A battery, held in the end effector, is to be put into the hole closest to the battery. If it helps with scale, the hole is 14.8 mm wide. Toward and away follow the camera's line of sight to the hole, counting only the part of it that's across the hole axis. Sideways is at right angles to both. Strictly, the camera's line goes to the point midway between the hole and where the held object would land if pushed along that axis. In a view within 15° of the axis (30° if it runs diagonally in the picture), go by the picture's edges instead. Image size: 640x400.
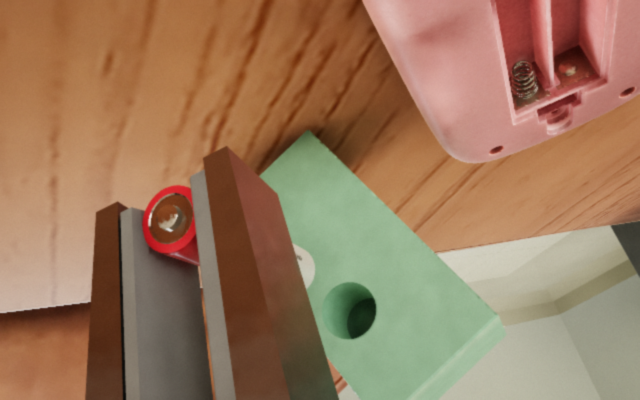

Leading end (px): [293, 271]
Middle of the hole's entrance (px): [348, 310]
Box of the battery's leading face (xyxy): [271, 247, 316, 295]
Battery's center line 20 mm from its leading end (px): [248, 251]
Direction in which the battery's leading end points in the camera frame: [0.37, 0.29, 0.89]
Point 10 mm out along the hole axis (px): [336, 303]
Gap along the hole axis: 3.4 cm
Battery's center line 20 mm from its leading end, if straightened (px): [251, 246]
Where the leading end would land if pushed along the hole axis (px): [342, 301]
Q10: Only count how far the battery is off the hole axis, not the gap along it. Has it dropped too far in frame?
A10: No
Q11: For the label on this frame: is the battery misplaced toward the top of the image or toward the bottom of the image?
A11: Top
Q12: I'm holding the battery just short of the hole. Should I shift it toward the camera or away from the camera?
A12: I should shift it toward the camera.
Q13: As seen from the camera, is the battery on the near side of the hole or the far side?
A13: far
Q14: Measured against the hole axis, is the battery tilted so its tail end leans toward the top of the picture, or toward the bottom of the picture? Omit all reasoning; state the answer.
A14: Down
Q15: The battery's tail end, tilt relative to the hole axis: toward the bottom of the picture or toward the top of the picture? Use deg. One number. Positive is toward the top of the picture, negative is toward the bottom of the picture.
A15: -3
